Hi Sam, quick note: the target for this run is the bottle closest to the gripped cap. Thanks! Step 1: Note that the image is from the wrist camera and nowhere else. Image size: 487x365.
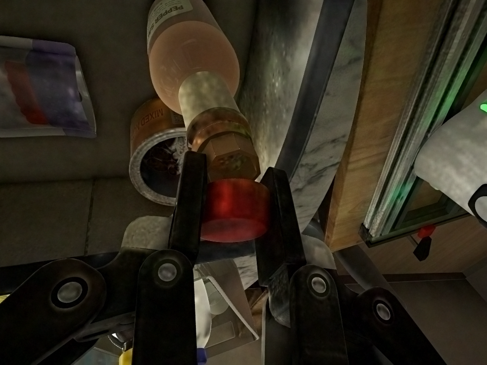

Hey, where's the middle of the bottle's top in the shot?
(233, 173)

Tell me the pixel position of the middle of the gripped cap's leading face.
(232, 196)

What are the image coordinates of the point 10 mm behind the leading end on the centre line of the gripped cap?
(233, 222)

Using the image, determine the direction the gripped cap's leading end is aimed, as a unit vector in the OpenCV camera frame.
[-0.03, -0.85, 0.52]

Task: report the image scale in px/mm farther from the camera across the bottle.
2.0

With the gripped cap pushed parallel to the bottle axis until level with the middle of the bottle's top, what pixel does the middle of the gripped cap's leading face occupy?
(229, 186)

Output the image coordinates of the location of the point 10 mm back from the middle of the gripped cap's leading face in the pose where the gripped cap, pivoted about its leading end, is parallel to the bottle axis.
(240, 217)

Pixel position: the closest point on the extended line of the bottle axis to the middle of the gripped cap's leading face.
(237, 183)

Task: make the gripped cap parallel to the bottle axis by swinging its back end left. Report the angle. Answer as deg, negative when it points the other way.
-15.9

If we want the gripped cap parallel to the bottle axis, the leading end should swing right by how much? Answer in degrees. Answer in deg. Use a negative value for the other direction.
-15.9

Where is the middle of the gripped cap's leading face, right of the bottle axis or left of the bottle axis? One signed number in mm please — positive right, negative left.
-3

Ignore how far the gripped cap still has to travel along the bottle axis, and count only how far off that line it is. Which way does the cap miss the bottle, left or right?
left

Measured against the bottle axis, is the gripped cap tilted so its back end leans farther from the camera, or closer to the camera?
farther

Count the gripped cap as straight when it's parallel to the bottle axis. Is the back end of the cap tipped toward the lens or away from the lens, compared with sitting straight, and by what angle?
Away from the lens, 11.1°

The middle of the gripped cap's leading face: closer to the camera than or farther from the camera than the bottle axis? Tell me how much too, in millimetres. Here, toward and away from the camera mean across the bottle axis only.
5 mm farther

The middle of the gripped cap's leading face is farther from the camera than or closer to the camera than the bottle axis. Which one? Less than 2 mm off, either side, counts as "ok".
farther
